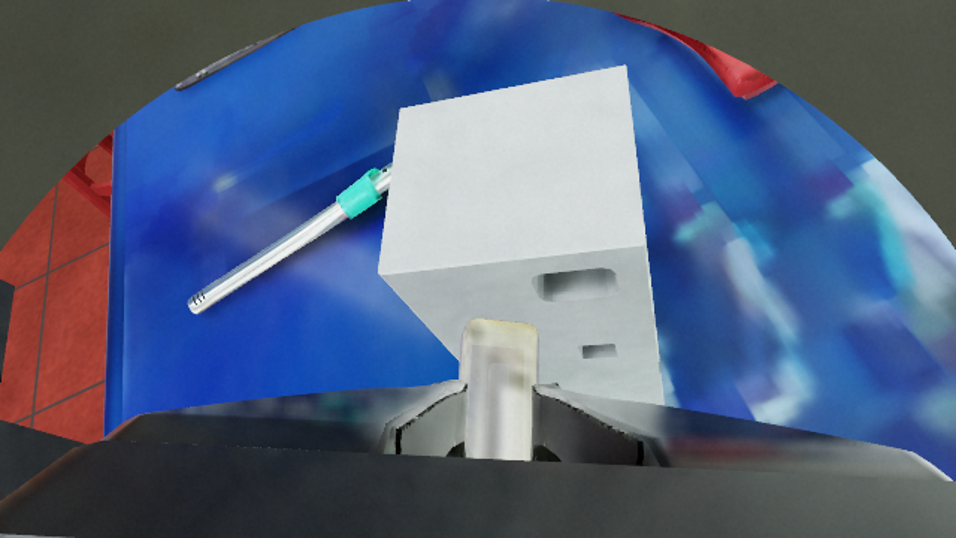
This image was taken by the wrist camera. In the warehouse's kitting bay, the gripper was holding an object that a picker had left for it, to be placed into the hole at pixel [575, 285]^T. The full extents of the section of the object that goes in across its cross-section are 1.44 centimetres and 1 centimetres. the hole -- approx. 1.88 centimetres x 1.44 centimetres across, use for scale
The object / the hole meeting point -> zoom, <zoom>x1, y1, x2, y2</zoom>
<zoom>290, 68, 760, 538</zoom>
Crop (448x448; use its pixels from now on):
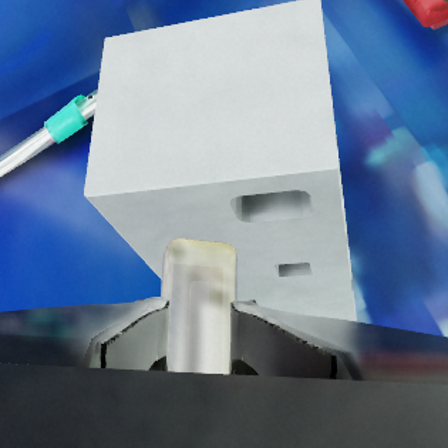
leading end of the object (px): (199,244)
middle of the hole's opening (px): (271,207)
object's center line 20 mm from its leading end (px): (196,342)
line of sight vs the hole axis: 63°
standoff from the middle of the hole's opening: 15.8 mm
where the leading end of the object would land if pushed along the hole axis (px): (201,178)
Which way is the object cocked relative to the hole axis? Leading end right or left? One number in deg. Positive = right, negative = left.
1
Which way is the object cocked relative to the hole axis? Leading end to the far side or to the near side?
near side
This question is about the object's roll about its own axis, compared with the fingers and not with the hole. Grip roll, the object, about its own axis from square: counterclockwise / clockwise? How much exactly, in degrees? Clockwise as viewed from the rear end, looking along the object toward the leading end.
clockwise, 9°
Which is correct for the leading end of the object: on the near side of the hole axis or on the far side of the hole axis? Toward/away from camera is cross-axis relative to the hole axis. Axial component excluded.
near side
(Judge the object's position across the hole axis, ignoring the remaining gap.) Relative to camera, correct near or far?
Far
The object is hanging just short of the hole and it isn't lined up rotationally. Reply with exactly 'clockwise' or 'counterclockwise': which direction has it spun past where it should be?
clockwise
